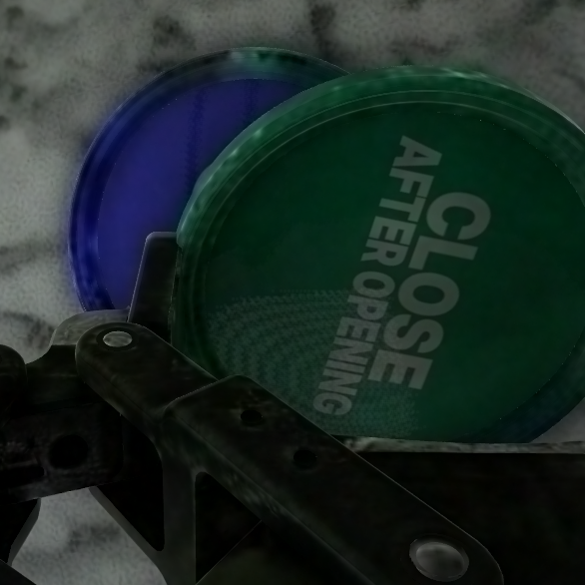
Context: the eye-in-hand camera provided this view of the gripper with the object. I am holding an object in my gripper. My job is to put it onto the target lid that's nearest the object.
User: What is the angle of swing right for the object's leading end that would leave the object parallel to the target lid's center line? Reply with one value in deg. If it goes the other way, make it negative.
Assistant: 9
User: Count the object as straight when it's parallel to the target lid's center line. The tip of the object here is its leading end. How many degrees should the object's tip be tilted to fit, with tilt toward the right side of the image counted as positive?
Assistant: 9°
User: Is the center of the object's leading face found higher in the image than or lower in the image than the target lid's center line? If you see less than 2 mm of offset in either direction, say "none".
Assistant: lower
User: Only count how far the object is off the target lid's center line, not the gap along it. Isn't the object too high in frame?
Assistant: No
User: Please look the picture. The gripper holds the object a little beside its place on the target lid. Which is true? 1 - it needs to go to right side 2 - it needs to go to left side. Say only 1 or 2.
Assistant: 2
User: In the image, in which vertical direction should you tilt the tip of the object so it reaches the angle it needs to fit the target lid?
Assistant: Down
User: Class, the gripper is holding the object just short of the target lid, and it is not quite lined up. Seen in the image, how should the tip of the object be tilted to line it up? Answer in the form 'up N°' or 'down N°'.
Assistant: down 28°
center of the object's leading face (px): (394, 288)
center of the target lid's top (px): (245, 235)
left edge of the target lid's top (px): (65, 236)
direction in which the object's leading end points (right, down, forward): [0.03, -0.48, 0.88]
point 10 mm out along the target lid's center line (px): (238, 234)
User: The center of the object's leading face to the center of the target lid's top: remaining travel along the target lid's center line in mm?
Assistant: Unclear when looking along the axis: roughly 15 to 36 mm. A side view would settle it.
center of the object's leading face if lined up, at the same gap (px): (227, 232)
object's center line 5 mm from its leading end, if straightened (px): (394, 289)
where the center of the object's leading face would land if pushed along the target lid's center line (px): (391, 284)
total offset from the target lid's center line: 34.4 mm
